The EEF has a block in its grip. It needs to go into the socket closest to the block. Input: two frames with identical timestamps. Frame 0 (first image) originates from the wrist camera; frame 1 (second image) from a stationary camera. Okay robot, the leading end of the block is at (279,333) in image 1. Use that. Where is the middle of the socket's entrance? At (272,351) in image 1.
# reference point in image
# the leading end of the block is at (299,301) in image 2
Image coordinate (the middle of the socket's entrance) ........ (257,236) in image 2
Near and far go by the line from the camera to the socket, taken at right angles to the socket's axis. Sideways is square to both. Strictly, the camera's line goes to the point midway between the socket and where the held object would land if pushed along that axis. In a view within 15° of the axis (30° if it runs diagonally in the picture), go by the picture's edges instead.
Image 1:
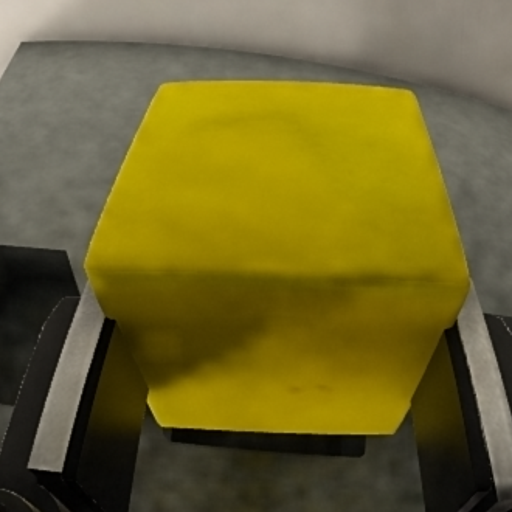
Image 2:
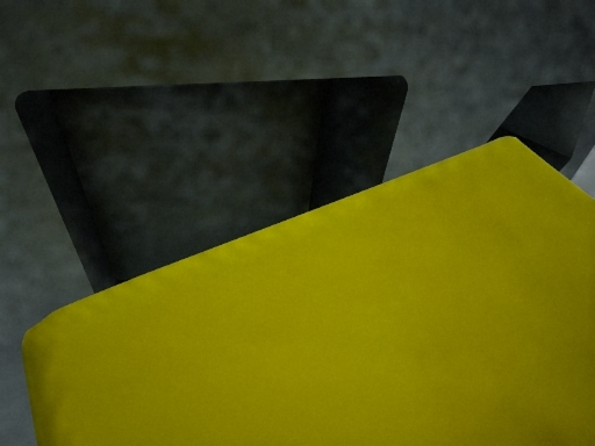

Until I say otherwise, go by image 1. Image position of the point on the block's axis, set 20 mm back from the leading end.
(279,276)

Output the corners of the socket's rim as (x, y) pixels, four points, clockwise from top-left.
(186,250), (368,273), (364,457), (161,441)

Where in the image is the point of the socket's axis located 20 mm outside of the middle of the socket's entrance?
(283,328)

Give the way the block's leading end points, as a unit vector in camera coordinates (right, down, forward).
[-0.04, 0.57, 0.82]

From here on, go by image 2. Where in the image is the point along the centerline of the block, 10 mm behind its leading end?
(341,365)

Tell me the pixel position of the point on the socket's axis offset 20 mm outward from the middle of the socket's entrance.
(315,328)

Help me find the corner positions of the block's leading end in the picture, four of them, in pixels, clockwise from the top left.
(4,309), (511,125), (361,300), (142,431)

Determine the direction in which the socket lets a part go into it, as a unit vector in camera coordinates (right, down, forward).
[-0.46, -0.57, 0.68]

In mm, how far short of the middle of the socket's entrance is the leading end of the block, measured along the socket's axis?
15.1 mm

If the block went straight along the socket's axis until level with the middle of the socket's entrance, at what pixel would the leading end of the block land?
(259,237)

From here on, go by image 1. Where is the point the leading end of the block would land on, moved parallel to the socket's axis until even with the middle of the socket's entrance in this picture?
(271,350)

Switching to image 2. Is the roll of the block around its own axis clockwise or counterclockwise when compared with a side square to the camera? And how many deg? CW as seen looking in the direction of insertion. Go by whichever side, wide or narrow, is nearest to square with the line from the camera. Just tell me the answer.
Clockwise, 24.4°

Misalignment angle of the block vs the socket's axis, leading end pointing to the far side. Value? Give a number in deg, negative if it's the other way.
-18.2

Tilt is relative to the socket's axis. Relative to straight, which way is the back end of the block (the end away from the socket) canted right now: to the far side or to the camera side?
Far side

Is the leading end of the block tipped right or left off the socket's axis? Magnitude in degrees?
Left, 1.1°

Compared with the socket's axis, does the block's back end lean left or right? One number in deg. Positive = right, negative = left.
1.1

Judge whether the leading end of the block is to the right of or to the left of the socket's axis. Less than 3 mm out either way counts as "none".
none

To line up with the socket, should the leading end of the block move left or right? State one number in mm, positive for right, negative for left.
-0.1

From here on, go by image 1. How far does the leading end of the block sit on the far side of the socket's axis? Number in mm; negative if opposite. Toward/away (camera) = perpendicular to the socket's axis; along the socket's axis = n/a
0.1
